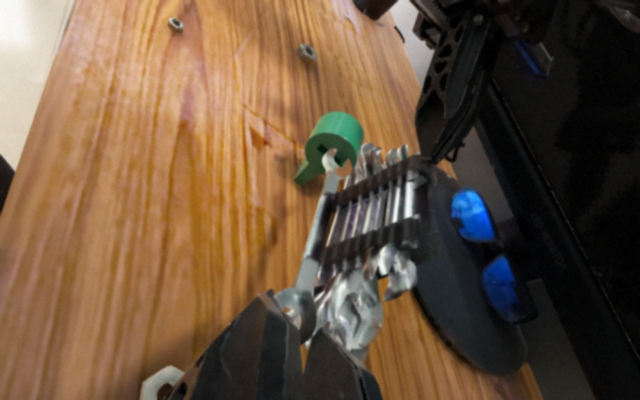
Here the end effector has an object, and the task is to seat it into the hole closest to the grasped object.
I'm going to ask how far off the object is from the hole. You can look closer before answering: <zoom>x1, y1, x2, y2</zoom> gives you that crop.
<zoom>290, 100, 440, 250</zoom>
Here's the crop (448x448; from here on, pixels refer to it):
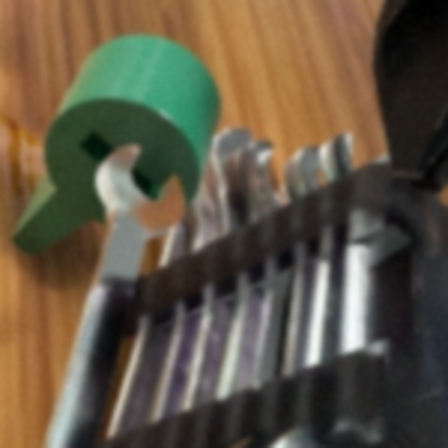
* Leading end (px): (150, 164)
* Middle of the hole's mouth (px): (120, 168)
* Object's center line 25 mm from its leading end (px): (122, 259)
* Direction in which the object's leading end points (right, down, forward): [0.23, -0.72, 0.65]
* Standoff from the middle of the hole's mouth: 8.1 mm
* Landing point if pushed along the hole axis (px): (159, 139)
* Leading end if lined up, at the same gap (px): (110, 193)
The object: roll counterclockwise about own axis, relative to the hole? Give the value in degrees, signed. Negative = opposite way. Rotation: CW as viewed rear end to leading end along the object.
3
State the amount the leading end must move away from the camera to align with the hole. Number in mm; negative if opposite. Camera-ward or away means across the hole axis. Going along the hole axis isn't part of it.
9.9
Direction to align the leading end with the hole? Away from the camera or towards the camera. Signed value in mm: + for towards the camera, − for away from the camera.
-9.9
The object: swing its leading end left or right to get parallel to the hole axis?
Right
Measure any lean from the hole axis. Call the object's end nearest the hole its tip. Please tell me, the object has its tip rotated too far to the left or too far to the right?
Too far to the left.
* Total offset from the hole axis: 11.1 mm
